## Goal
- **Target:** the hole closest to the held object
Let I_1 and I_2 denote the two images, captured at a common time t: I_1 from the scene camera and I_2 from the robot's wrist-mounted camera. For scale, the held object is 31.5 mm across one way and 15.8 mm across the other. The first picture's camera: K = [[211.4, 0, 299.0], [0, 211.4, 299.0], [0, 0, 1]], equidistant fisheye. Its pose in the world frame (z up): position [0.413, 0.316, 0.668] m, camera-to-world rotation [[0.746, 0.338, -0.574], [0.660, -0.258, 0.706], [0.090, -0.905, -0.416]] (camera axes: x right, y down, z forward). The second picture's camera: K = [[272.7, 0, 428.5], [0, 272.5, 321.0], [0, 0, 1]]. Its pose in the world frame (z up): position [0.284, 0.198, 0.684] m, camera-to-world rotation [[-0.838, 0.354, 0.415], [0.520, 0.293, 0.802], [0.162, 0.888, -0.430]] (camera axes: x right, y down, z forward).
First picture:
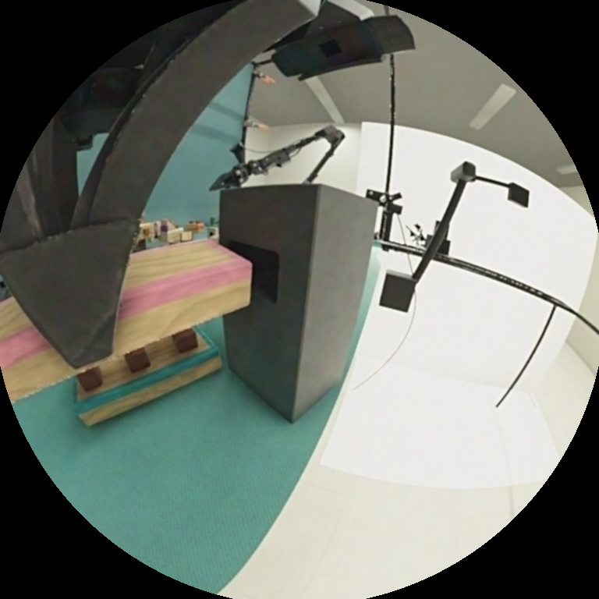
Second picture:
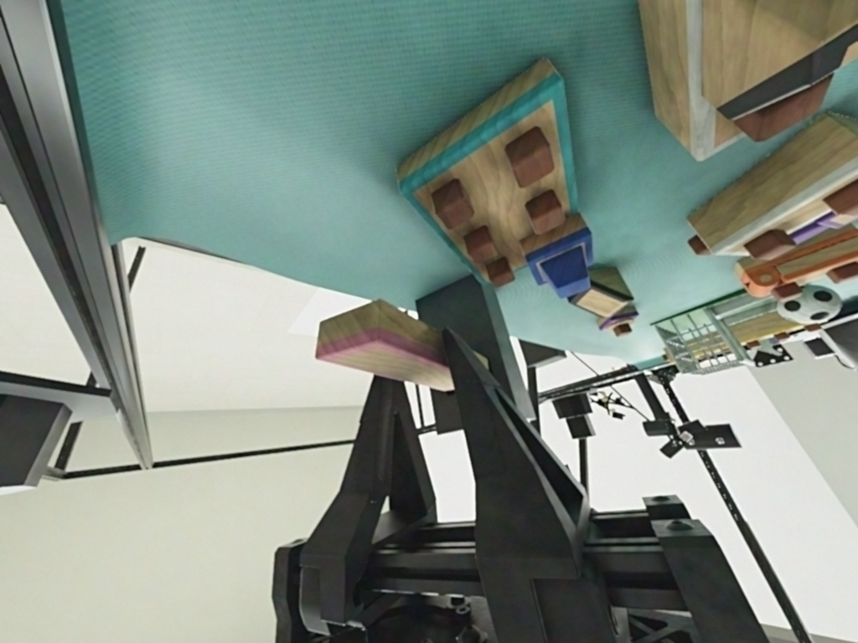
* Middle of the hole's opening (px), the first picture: [248, 267]
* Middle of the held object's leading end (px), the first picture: [227, 268]
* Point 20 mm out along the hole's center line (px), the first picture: [201, 278]
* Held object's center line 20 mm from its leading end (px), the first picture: [176, 281]
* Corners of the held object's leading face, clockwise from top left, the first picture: [208, 237], [254, 262], [251, 305], [209, 272]
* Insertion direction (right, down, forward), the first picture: [0.66, -0.26, 0.71]
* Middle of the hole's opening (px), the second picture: [467, 376]
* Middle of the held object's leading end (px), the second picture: [464, 374]
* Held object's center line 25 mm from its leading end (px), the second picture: [445, 367]
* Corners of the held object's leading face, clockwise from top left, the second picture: [442, 366], [487, 357], [491, 384], [443, 391]
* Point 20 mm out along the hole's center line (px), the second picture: [453, 371]
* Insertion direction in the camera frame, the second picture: [0.52, 0.29, 0.80]
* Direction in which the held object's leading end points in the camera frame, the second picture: [0.53, 0.31, 0.79]
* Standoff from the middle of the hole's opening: 8 mm
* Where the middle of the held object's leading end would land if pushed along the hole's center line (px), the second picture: [470, 376]
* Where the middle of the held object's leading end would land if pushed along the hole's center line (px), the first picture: [245, 264]
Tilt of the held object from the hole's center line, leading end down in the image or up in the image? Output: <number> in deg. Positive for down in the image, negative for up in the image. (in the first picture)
-1.7
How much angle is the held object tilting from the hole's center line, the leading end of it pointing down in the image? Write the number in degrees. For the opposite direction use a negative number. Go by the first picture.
-1.7
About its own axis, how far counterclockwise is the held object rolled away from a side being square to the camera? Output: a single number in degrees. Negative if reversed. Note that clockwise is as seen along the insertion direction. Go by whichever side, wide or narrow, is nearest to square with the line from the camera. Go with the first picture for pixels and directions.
-26.9
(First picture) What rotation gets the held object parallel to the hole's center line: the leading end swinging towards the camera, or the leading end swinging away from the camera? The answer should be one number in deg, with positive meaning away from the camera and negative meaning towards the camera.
0.0
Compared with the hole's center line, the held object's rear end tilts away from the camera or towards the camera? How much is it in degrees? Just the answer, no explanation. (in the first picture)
0.0°
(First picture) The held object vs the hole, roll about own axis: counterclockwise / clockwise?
Clockwise
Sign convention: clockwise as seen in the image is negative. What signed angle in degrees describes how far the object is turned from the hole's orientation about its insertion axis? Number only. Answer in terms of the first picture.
-7.0
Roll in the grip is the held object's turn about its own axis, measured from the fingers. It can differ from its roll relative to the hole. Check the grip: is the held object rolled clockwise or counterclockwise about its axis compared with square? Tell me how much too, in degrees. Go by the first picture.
7.4° clockwise
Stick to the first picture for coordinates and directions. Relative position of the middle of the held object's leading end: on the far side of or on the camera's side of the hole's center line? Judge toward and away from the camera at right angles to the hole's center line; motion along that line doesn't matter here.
Far side
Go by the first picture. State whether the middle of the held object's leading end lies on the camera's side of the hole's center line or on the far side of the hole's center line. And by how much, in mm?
2 mm to the far side
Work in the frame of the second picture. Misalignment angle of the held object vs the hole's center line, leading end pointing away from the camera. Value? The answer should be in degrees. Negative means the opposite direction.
-1.4
